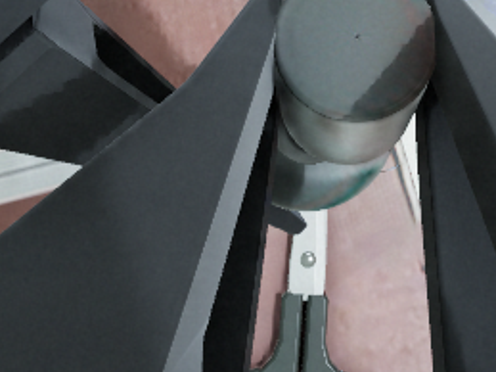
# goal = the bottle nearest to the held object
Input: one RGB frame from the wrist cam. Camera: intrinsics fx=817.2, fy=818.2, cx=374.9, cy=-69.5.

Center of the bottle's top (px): [312, 125]
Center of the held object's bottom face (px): [347, 97]
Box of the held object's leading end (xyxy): [279, 33, 413, 165]
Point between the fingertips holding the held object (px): [350, 10]
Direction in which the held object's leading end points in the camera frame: [-0.07, 0.45, 0.89]
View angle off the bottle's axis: 3°

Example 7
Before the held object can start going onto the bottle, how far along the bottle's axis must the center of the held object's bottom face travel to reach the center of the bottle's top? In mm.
Hard to tell from nearly end-on: roughly 0 to 13 mm. A look from the side would help.
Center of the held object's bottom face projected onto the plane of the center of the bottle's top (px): [345, 96]

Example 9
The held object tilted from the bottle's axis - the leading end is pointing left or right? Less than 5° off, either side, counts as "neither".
neither

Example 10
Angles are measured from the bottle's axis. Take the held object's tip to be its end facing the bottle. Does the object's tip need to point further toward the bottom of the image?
No

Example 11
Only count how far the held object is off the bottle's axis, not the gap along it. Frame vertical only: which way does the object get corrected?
Toward the bottom

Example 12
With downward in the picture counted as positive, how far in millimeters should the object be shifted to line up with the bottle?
+4.5 mm
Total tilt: 16°
